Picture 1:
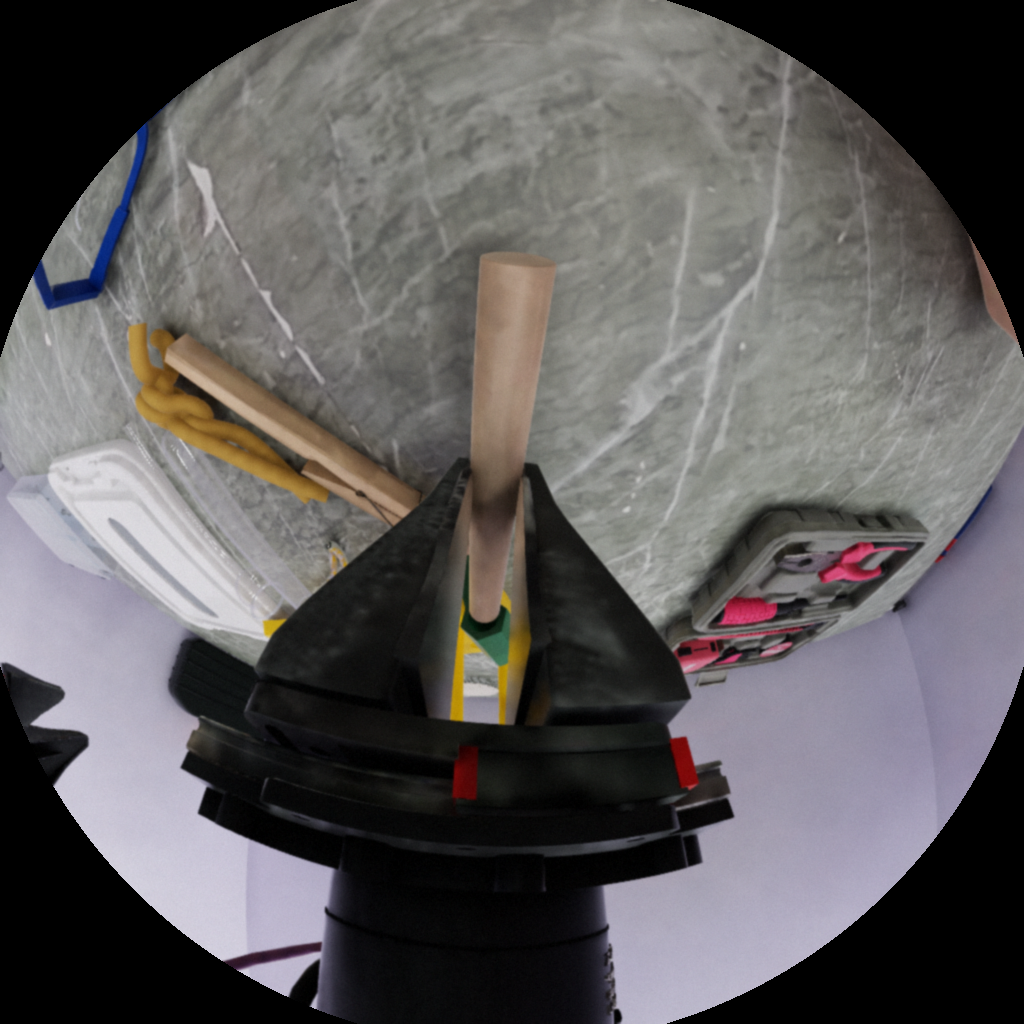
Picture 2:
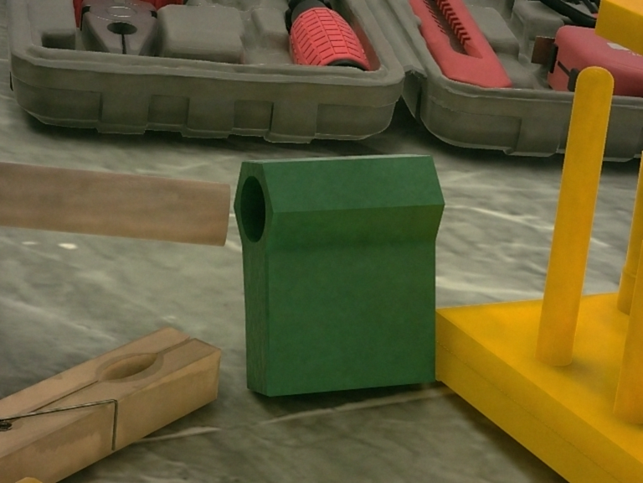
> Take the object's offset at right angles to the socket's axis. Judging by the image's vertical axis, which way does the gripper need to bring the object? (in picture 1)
Down

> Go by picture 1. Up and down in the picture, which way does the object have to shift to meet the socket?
Down

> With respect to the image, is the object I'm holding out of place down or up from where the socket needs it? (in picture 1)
up

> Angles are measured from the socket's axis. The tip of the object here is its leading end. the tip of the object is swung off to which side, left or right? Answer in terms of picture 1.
left

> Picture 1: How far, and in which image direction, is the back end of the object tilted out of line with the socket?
18° to the right

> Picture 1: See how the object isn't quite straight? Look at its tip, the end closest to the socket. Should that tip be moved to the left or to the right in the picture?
Right

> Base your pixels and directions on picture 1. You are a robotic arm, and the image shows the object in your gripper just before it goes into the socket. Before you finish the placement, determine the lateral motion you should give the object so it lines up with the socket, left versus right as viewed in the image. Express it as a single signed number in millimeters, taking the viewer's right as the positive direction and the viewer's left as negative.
-2 mm

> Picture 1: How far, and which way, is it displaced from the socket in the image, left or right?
2 mm right

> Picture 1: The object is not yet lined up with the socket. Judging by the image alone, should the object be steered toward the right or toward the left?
Toward the left
